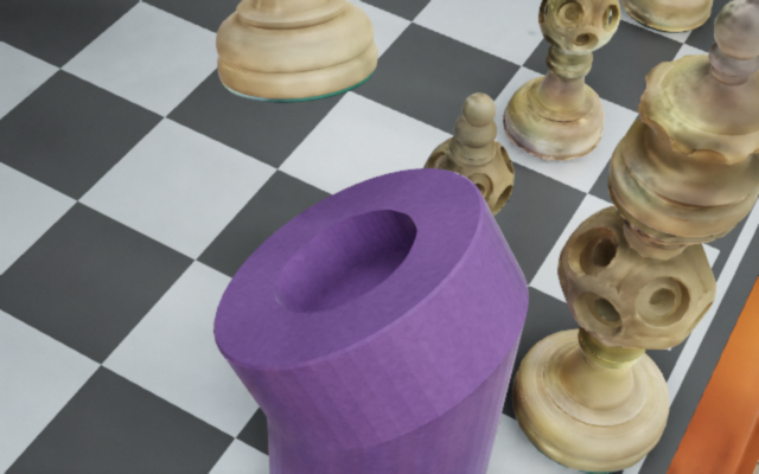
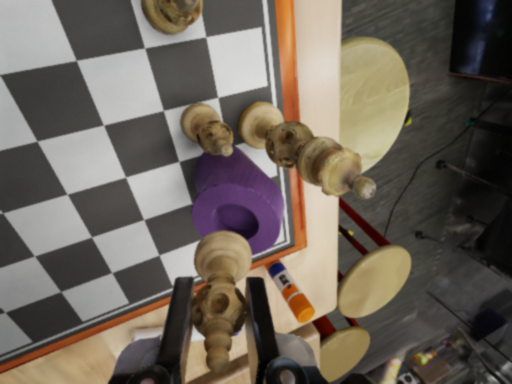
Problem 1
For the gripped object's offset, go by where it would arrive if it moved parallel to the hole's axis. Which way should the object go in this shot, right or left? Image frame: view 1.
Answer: It should go left.
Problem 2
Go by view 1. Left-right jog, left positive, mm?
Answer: 10.9 mm
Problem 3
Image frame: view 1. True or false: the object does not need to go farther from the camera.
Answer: True
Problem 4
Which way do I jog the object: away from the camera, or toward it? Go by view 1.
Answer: toward
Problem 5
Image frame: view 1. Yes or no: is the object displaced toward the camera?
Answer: No
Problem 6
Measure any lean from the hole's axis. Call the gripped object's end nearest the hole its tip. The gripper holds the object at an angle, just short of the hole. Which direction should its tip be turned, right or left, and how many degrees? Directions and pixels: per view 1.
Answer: Right, 22 degrees
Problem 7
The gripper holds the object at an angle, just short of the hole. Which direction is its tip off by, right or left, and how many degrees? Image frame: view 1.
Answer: Left, 22 degrees
